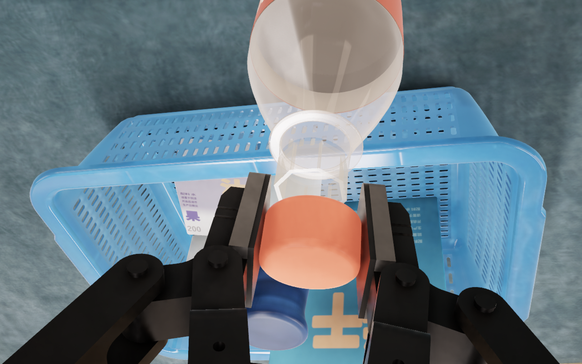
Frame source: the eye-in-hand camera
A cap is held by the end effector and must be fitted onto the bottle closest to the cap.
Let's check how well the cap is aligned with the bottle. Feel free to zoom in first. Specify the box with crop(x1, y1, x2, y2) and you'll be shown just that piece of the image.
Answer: crop(230, 120, 430, 320)
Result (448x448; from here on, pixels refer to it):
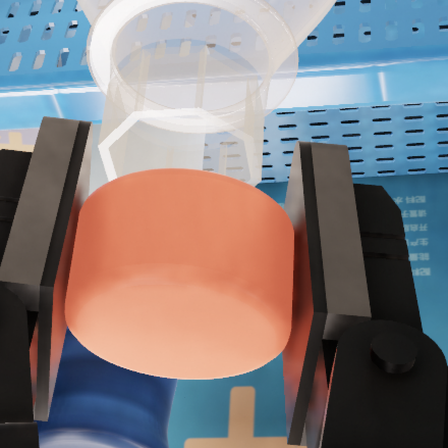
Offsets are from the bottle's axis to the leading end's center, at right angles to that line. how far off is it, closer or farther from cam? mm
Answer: closer, 3 mm
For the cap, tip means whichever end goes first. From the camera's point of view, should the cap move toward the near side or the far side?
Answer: Toward the far side.
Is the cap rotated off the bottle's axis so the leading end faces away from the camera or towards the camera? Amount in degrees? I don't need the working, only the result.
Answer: towards, 6.9°
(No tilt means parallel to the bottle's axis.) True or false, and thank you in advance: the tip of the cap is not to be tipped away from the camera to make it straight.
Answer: False
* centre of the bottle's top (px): [180, 164]
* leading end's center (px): [186, 223]
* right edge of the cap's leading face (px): [294, 234]
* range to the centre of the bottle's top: 19.0 cm
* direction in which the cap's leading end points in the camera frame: [0.10, -0.81, 0.58]
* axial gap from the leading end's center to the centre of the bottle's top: 13 mm
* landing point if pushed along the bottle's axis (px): [193, 150]
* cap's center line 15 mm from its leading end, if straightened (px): [178, 315]
